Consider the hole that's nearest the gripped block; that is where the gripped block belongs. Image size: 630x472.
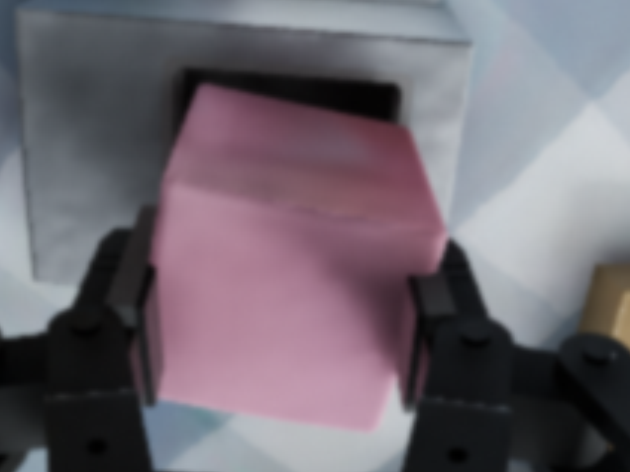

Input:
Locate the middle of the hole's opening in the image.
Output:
[281, 179]

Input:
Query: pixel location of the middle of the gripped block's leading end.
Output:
[283, 199]

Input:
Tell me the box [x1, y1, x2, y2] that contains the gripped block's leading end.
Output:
[166, 79, 412, 301]

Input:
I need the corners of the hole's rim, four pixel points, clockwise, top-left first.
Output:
[173, 66], [403, 83], [378, 277], [172, 262]

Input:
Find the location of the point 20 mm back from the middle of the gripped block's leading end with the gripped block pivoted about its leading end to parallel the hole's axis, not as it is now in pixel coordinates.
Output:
[280, 242]

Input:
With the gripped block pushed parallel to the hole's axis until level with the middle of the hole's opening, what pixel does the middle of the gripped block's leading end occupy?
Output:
[284, 197]

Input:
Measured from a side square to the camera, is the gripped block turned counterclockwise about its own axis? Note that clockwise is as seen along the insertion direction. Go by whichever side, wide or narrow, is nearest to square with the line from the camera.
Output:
No

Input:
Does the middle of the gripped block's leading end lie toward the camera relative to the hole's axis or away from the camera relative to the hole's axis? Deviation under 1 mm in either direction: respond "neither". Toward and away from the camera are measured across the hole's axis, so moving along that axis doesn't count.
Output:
Away

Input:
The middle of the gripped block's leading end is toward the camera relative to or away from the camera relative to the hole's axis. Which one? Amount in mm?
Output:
4.7 mm away

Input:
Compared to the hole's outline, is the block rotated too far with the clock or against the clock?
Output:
with

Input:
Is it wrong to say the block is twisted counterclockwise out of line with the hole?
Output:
Yes

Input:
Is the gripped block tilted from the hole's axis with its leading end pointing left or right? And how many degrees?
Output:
1° left

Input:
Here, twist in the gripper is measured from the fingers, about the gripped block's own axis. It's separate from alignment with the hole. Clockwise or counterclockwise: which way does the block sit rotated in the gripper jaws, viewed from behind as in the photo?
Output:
Clockwise

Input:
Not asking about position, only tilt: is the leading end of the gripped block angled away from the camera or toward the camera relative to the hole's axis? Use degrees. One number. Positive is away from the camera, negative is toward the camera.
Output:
0

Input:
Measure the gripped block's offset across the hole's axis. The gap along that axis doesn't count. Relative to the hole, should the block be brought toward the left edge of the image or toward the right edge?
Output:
It should be brought toward the left edge.
